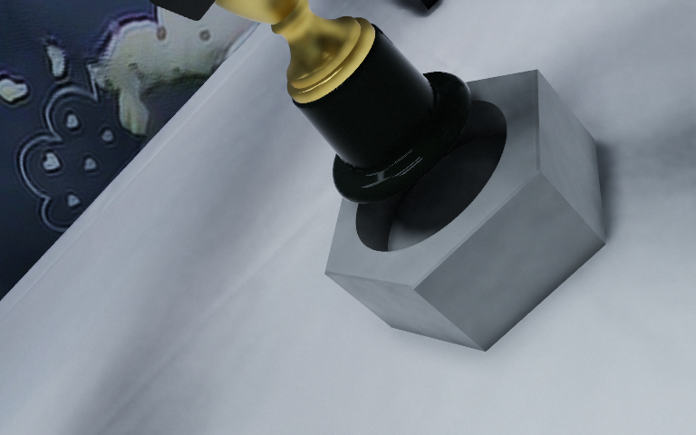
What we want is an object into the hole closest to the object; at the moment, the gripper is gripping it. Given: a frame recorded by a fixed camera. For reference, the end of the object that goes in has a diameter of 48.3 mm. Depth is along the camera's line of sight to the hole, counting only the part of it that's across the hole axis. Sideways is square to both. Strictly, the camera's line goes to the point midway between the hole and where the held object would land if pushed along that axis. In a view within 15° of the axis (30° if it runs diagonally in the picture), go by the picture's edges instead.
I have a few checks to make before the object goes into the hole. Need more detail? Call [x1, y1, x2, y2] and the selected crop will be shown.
[190, 0, 600, 410]
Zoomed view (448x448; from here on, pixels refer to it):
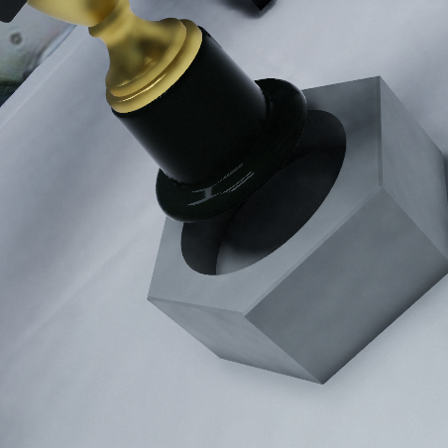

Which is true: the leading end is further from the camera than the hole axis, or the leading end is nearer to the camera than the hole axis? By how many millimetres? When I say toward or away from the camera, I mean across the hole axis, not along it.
further, 13.5 mm

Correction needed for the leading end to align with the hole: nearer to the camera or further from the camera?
nearer

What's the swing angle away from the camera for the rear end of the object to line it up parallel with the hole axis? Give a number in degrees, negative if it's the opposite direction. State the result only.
+3

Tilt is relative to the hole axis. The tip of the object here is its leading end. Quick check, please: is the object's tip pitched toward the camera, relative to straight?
No

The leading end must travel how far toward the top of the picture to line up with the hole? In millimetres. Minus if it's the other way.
-1.9

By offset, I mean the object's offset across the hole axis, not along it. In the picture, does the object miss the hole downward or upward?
It misses upward in the picture.
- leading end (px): (229, 150)
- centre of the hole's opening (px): (258, 189)
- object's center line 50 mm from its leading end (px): (105, 13)
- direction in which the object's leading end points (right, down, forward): [0.62, 0.59, 0.52]
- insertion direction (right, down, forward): [0.67, 0.58, 0.46]
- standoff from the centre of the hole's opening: 6.9 mm
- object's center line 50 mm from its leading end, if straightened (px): (96, 18)
